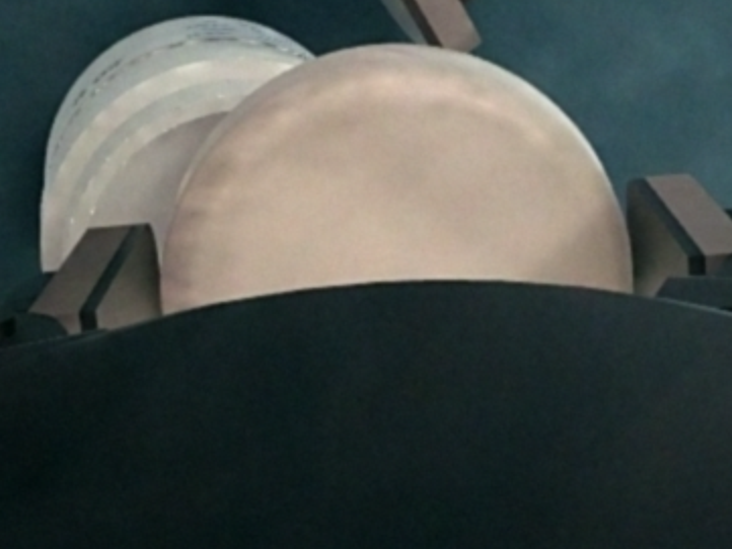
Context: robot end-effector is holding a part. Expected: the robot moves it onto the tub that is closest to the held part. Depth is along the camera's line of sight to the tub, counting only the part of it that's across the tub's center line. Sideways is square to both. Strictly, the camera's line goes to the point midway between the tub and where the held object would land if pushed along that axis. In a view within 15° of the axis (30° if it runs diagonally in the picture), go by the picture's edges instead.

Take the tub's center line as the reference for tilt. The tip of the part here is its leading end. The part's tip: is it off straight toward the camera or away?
Away, by 5°.
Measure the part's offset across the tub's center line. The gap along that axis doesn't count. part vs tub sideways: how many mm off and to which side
16.1 mm, right
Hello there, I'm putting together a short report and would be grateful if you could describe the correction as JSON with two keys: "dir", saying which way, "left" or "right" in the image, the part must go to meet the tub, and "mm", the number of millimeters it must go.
{"dir": "left", "mm": 16.1}
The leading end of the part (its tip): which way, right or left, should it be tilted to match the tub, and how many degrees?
Left, 10°
